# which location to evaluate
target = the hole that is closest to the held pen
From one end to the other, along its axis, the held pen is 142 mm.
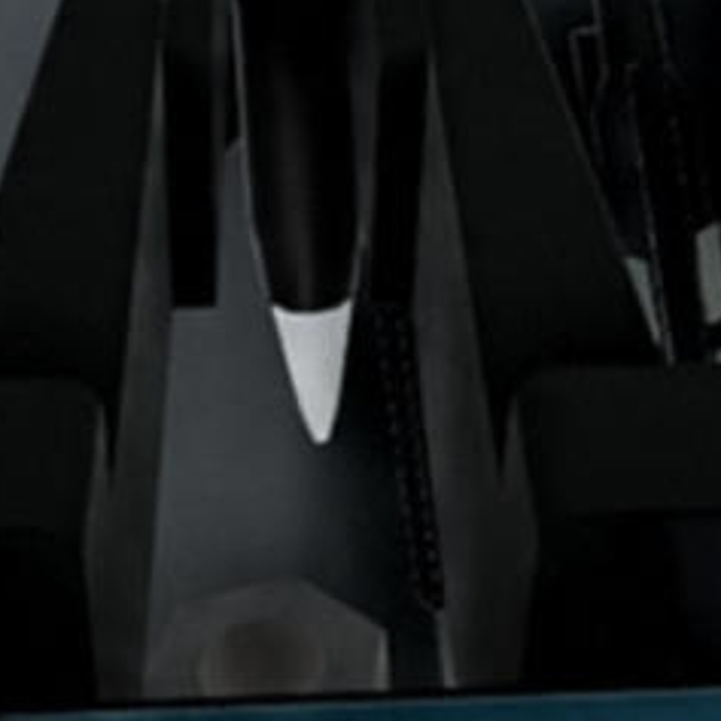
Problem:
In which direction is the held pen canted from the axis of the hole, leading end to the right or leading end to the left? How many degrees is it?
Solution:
Right, 1°
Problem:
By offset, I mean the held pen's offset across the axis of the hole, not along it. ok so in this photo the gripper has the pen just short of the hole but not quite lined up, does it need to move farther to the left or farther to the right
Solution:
farther to the left
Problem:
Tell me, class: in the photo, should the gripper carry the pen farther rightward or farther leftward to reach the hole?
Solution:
It should carry it farther leftward.
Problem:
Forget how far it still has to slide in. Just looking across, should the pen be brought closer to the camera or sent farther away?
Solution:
closer
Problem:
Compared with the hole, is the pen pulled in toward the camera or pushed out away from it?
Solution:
Pushed out
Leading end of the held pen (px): (320, 437)
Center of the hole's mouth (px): (262, 665)
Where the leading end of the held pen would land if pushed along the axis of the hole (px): (330, 602)
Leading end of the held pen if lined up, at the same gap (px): (251, 491)
